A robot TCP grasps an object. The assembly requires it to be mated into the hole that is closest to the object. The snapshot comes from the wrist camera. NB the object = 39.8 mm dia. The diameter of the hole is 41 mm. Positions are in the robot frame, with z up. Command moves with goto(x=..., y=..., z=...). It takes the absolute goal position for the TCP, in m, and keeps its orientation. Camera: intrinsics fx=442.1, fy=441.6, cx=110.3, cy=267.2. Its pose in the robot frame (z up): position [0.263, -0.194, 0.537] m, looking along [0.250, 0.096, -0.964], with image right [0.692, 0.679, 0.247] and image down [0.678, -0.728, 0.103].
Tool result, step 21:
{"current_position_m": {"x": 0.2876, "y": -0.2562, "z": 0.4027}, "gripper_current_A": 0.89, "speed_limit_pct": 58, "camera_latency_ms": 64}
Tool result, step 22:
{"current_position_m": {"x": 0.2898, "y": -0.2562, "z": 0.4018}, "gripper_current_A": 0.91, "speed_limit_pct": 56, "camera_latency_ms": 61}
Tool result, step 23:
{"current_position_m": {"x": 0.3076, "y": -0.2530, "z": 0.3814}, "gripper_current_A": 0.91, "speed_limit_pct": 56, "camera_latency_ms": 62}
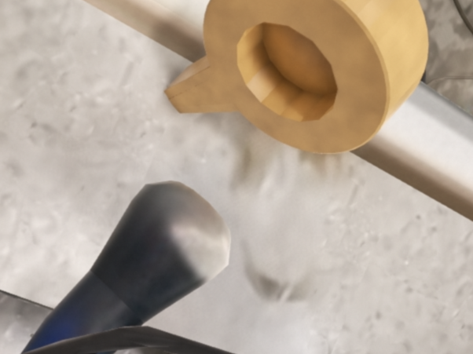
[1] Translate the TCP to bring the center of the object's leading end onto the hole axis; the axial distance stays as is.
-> goto(x=0.2962, y=-0.2530, z=0.3827)

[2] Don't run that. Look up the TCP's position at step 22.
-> {"x": 0.2898, "y": -0.2562, "z": 0.4018}

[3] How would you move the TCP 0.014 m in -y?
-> goto(x=0.3076, y=-0.2670, z=0.3814)

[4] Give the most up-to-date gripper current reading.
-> 0.91 A
